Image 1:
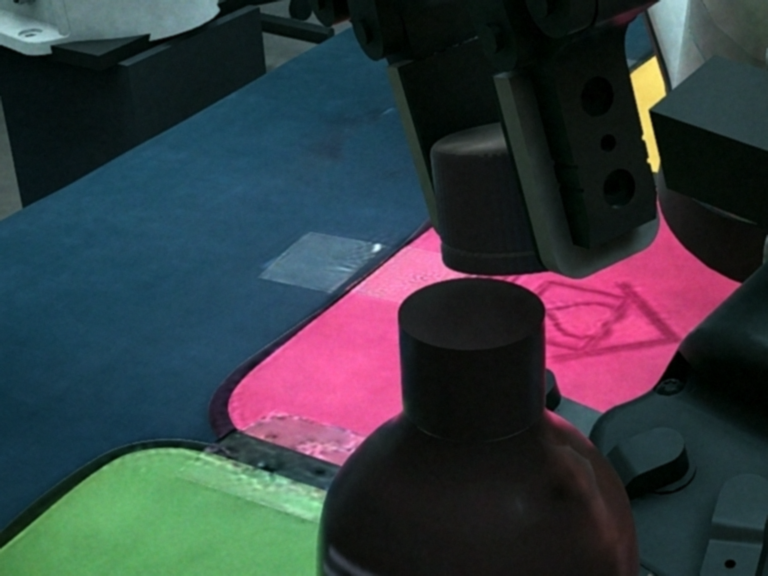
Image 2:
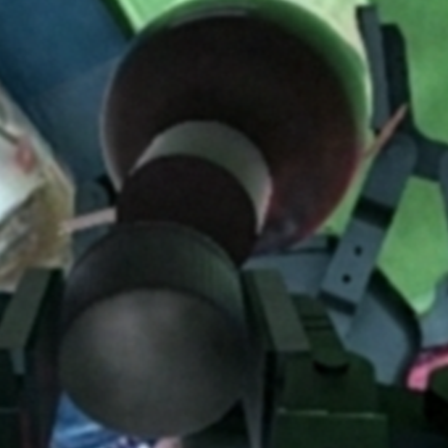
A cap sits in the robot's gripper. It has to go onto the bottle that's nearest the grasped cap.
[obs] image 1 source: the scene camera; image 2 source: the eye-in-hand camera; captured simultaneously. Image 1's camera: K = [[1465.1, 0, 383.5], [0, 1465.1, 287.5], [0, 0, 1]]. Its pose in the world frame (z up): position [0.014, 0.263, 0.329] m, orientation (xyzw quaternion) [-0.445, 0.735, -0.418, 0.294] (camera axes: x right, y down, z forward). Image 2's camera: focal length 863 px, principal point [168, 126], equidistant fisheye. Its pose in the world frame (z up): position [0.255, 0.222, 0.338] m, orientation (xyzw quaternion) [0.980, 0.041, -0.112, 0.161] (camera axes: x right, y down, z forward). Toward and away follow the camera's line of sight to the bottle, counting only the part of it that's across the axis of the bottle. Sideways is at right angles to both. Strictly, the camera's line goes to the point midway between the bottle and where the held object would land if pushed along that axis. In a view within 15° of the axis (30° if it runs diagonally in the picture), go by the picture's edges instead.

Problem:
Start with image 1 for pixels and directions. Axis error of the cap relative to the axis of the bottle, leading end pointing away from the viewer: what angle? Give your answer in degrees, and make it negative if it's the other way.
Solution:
-13

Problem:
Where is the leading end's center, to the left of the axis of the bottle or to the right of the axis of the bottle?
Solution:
Right

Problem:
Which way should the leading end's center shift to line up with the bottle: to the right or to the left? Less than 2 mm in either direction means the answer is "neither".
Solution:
Left

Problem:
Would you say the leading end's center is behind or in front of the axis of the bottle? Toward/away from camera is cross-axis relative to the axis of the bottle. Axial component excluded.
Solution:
Behind

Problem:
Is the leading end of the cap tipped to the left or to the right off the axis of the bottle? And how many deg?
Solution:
Right, 6°

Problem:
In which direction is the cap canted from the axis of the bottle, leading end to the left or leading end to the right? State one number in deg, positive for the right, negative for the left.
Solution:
6

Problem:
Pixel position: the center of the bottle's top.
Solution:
[471, 311]

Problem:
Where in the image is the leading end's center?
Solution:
[530, 254]

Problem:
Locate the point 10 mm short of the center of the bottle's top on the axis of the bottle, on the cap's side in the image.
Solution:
[469, 264]

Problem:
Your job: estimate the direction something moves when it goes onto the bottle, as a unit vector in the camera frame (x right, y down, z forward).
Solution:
[0.06, 0.88, 0.48]

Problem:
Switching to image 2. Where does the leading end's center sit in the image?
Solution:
[152, 297]

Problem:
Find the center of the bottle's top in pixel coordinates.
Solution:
[185, 222]

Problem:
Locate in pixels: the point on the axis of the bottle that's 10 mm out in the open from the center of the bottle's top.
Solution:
[173, 245]

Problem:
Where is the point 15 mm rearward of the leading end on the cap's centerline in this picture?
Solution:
[152, 343]

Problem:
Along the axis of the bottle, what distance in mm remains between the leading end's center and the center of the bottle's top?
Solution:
10.5 mm

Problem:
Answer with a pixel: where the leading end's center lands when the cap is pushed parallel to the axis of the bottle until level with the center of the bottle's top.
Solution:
[166, 271]

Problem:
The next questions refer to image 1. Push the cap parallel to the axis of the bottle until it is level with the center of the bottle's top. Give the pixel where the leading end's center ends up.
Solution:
[531, 303]
